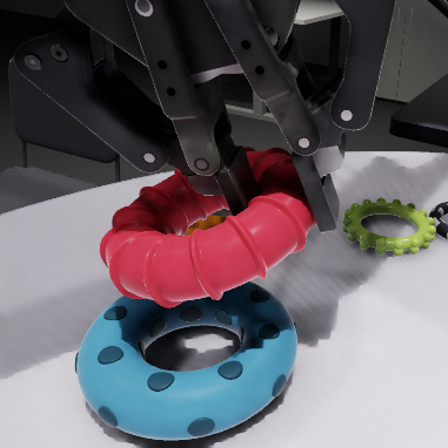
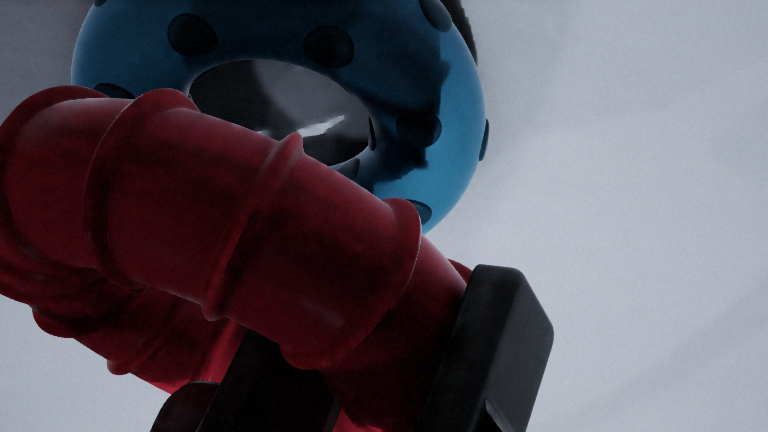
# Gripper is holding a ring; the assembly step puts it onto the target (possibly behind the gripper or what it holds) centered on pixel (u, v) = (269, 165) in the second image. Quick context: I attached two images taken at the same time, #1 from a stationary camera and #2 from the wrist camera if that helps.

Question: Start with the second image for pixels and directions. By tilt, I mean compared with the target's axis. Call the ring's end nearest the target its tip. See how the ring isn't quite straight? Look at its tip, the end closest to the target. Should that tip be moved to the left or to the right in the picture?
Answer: Left
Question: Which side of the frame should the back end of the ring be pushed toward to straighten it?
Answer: Right
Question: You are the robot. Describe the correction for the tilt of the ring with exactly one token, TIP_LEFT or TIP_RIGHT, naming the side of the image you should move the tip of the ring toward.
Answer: TIP_LEFT
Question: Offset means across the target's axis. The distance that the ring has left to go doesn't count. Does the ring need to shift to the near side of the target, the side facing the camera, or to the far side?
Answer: far
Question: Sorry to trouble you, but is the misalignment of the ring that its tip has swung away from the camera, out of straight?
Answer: No
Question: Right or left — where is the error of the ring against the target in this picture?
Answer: Right
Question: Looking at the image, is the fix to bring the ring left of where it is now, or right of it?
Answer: The fix is to bring it left.
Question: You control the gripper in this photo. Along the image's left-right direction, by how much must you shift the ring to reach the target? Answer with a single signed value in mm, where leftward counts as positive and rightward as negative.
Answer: +2.4 mm
